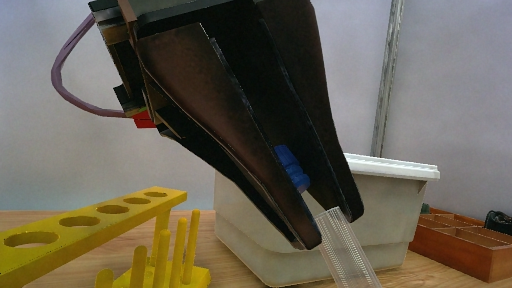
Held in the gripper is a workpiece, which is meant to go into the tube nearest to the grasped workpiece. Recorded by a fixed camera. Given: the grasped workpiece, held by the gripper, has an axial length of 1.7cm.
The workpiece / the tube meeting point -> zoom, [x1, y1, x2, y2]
[250, 160, 350, 260]
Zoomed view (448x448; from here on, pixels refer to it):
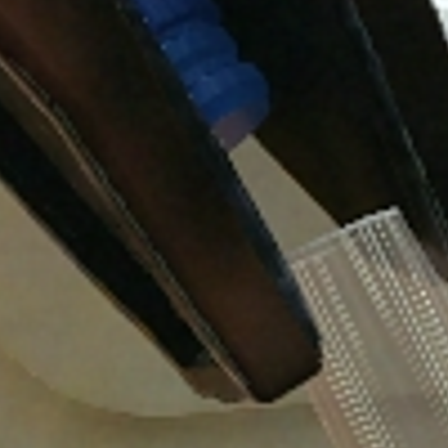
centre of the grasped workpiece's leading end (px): [223, 137]
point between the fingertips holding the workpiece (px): [293, 300]
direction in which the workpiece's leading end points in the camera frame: [0.53, 0.70, -0.48]
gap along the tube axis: 10.6 mm
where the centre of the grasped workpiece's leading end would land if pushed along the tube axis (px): [284, 265]

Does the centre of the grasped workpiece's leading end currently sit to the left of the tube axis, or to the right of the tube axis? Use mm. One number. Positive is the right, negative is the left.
-3.6

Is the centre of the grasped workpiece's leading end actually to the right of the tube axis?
no

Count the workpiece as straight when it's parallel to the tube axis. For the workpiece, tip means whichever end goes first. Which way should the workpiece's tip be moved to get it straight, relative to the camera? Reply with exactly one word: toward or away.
away

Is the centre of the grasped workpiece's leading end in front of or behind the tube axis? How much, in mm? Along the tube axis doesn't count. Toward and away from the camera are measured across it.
Can't tell exactly from this view: somewhere between 5.0 mm in front and 11.0 mm behind. I'd look again from closer, or from another side.

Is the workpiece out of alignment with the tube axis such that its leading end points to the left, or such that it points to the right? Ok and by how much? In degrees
right, 12 degrees

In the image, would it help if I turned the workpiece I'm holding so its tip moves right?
No
